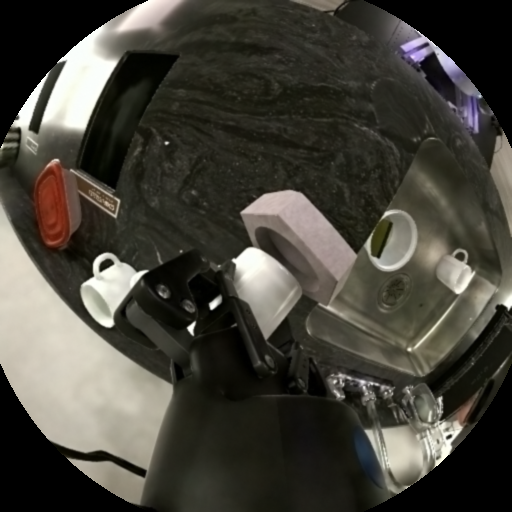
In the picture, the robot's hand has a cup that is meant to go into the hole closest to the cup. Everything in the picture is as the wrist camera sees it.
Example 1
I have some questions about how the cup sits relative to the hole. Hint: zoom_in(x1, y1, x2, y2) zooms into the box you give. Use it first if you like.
zoom_in(220, 180, 350, 310)
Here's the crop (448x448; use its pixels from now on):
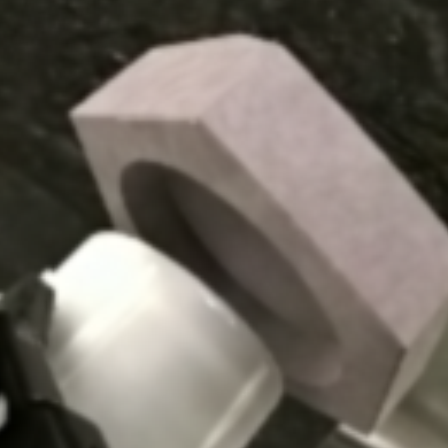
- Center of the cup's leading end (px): (187, 315)
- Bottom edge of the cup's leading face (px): (277, 394)
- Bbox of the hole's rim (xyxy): [119, 161, 341, 385]
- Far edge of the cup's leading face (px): (167, 335)
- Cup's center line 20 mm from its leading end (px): (138, 371)
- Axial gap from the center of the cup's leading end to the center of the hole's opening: 6 mm
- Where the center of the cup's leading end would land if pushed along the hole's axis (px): (201, 301)
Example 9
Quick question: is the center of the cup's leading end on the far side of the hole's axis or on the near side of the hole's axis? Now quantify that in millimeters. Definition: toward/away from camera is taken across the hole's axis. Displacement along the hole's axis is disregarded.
Hard to tell from this view: somewhere between 24 mm to the far side and 35 mm to the far side. I'd look again from closer, or from another side.
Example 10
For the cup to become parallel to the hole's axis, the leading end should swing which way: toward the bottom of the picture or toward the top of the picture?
Down
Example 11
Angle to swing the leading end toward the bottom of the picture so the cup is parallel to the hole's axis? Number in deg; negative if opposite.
+5
